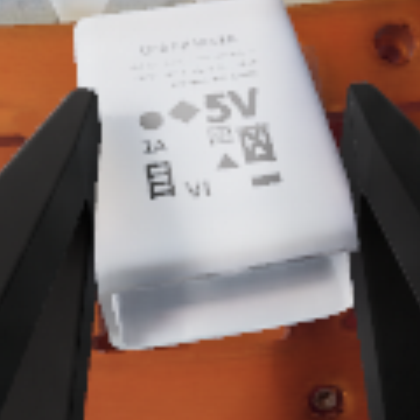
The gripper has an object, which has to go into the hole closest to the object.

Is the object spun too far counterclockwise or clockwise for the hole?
Counterclockwise
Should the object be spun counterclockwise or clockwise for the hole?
Clockwise
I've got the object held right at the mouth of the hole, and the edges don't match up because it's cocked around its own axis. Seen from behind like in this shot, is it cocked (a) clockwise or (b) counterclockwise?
b
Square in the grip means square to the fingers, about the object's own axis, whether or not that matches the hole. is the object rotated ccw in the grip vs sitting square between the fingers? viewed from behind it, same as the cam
yes
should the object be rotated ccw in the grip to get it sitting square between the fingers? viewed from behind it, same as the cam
no
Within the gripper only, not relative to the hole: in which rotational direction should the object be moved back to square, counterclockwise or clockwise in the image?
Clockwise
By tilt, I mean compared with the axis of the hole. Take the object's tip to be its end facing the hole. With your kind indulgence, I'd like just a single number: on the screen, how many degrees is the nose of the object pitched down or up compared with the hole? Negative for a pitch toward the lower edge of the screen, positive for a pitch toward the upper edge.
-19°
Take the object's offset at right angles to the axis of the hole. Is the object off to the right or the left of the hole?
It's off to the right.
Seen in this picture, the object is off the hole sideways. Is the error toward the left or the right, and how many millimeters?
Toward the right, 4.9 mm
